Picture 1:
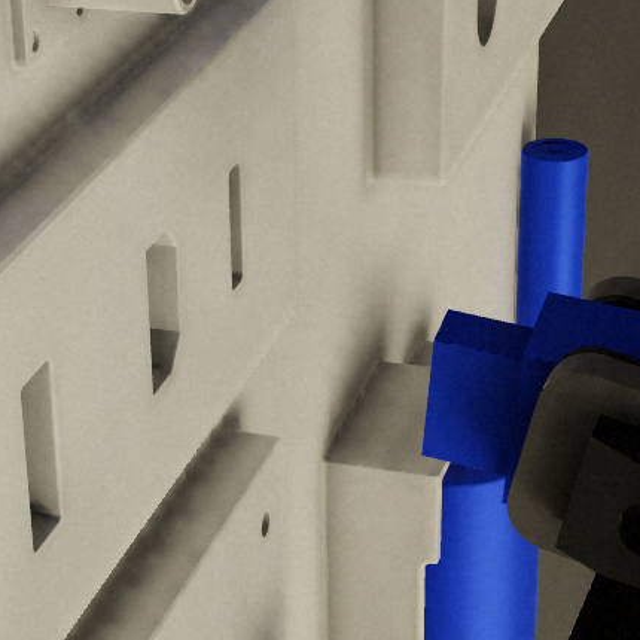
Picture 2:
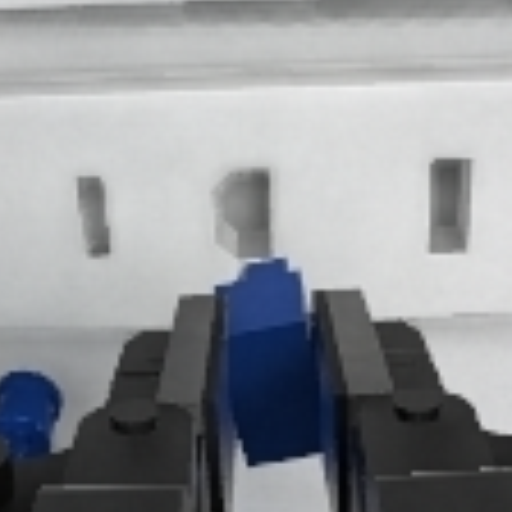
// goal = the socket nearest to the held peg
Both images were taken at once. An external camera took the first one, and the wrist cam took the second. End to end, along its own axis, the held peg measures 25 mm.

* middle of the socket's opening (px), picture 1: (165, 306)
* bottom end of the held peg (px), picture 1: (437, 377)
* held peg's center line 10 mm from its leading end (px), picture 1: (525, 398)
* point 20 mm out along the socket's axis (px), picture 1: (328, 325)
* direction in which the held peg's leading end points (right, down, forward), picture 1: [-0.93, -0.22, 0.30]
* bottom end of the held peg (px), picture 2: (271, 309)
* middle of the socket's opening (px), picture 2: (242, 216)
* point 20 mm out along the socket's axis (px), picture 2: (241, 276)
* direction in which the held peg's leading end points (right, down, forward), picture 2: [-0.07, -0.30, 0.95]
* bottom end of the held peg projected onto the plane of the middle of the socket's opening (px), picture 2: (267, 203)
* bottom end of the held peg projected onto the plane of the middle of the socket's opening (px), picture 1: (152, 342)
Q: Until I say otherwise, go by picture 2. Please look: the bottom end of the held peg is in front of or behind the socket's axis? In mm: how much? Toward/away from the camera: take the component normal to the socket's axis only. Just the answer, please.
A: 2.7 mm in front
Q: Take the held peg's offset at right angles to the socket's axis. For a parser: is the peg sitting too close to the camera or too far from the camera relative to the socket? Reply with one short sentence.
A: It is too close to the camera.
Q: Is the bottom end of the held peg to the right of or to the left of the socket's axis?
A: right
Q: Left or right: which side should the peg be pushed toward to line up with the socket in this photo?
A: left
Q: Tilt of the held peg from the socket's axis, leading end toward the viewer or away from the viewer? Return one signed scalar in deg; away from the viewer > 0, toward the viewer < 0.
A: 7
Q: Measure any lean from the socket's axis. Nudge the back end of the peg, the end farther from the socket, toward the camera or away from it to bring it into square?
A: Away from it
